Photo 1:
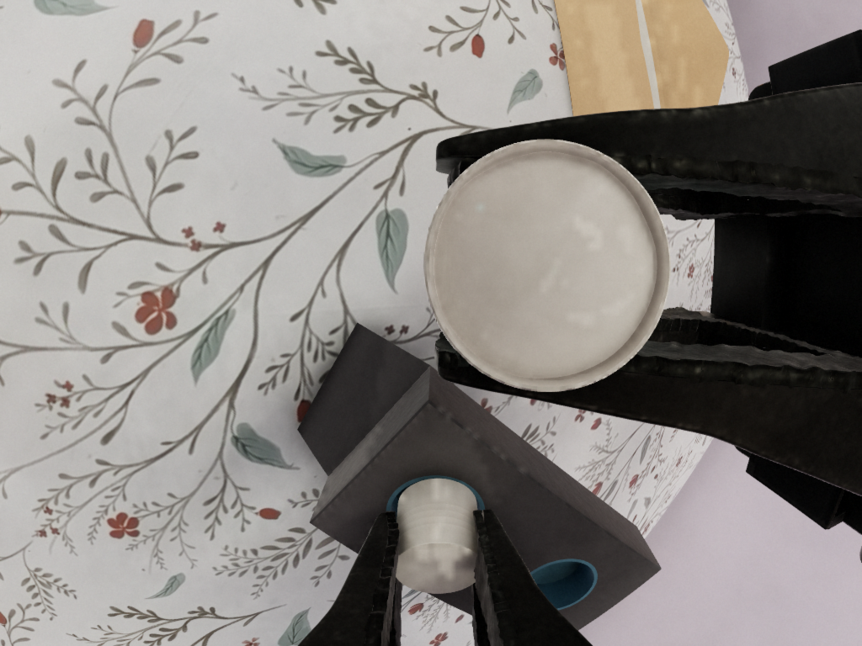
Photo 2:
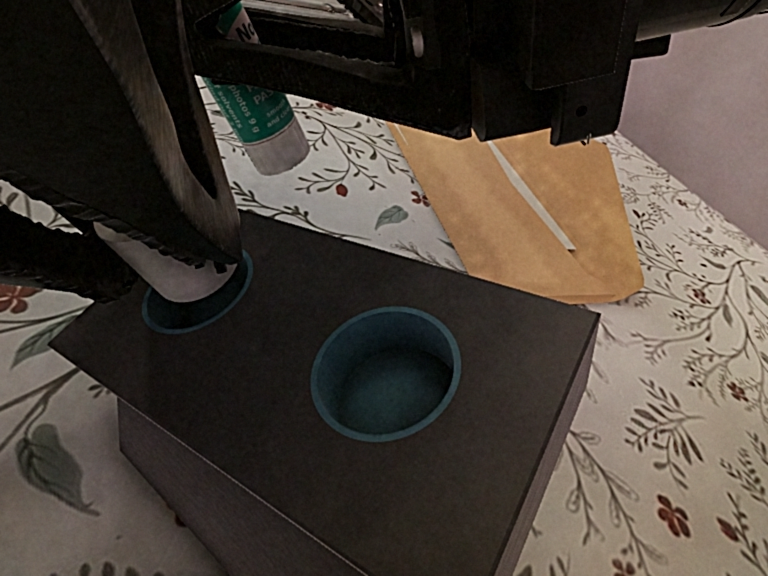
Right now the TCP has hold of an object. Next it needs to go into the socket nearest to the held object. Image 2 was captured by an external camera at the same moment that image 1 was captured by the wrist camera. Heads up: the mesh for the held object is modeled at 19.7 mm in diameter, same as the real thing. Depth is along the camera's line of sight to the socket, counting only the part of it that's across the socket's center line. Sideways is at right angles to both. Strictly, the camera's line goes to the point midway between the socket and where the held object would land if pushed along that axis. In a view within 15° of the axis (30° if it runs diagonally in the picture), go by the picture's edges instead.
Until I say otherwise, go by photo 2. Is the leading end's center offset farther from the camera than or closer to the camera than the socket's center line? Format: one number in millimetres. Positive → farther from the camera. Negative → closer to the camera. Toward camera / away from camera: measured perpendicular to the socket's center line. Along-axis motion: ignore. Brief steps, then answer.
Photo 2: leading end at (197,265), socket at (197,285)
Photo 1: leading end at (437,506), socket at (435,515)
Let g be the gap along the axis, d the offset away from photo 2's camera, and s the offset to the right in photo 2
s ≈ 2.7 mm
In photo 2 it looks 3.7 mm out along the axis: 0.8 g + 0.6 d - 0.01 s = 3.7
In photo 1 it looks -2.3 mm out along the axis: 0.63 g - 0.66 d - 0.4 s = -2.3
Solving: g = 1.9 mm, d = 3.7 mm
So: 3.7
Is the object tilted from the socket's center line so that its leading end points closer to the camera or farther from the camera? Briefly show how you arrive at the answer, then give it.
If it were straight, the object would be seen about 55° from end-on
It's seen about 48° from end-on
Its rear end leans 55 - 48 = 7° closer to the camera, so its leading end points farther from the camera
So: Farther
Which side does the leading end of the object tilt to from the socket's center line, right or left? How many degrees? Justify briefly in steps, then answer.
Leading end at (197,265)
10 mm back along its center line: (172,236)
If it were straight, that would be at (173,232)
The difference has a component of 2.6 px left
At about 5.05 px/mm, that's 2.6 / 5.05 = 0.5 mm
Its rear end leans asin(0.5 / 10) = 3° that way, so its leading end points right
So: Right, 3°
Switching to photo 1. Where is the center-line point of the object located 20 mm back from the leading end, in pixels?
(438,569)
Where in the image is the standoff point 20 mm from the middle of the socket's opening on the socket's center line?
(434,569)
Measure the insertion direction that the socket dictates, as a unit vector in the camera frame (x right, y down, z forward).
[0.02, -0.23, 0.97]
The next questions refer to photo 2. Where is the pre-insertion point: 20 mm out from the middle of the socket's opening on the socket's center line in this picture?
(143,217)
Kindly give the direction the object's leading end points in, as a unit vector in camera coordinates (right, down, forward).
[0.19, 0.55, 0.82]
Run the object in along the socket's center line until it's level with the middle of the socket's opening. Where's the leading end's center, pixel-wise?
(201,270)
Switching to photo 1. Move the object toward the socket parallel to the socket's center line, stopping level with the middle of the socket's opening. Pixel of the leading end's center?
(437,502)
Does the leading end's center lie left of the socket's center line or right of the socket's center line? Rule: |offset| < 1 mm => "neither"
neither
